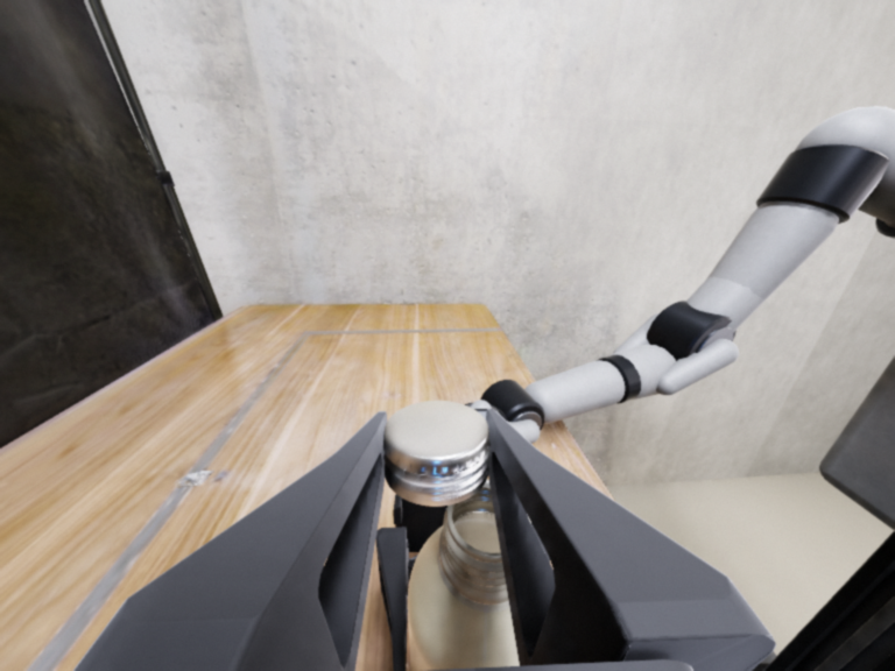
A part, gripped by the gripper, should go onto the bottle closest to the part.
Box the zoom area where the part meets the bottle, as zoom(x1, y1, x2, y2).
zoom(290, 340, 570, 620)
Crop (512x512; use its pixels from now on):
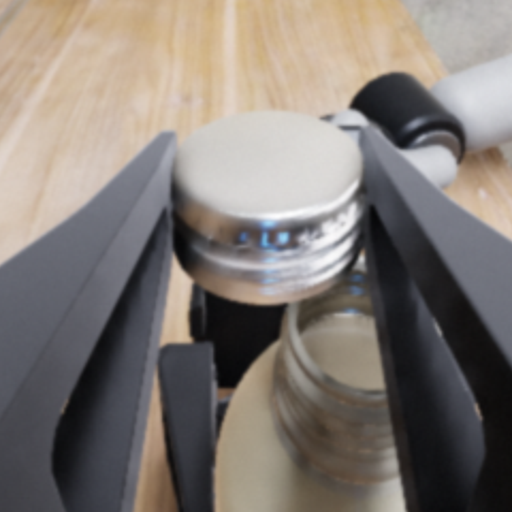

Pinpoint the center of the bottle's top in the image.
[363, 317]

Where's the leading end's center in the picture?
[268, 227]

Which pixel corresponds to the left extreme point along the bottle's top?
[286, 308]

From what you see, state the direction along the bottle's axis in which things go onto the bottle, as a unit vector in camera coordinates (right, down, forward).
[-0.02, 0.92, 0.40]

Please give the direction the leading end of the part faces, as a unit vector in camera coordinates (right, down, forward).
[-0.01, 0.96, 0.27]

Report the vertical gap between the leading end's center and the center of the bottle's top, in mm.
22 mm

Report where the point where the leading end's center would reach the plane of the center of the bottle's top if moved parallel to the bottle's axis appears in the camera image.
[267, 303]

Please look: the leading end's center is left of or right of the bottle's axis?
left

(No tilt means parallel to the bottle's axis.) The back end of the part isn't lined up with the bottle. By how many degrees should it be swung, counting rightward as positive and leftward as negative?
+2°

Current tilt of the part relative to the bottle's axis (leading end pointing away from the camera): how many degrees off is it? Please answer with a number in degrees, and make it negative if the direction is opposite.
-8

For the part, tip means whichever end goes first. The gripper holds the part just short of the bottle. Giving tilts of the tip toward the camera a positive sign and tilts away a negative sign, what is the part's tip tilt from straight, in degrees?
+8°
